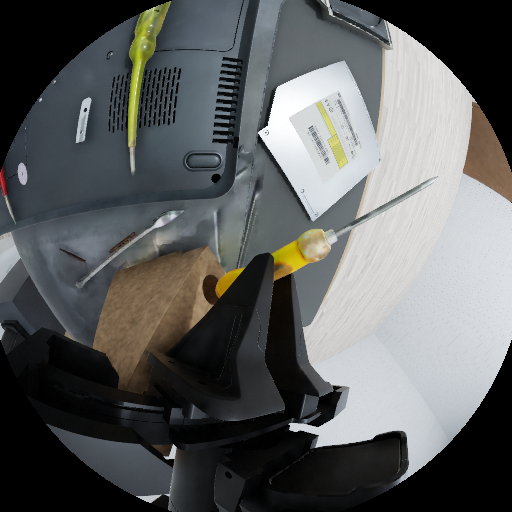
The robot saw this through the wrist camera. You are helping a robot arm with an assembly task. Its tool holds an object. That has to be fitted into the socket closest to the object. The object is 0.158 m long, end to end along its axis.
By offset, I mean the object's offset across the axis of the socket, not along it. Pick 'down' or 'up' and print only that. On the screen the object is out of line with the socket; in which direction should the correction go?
up
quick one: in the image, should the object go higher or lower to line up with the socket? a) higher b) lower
a
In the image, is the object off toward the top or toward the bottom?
Bottom
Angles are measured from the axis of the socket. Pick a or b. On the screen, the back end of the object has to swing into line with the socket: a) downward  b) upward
a
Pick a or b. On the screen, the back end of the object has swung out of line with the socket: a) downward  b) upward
b
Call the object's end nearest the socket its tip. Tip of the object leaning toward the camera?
No
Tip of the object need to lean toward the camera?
Yes
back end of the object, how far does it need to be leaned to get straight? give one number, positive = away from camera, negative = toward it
+7°
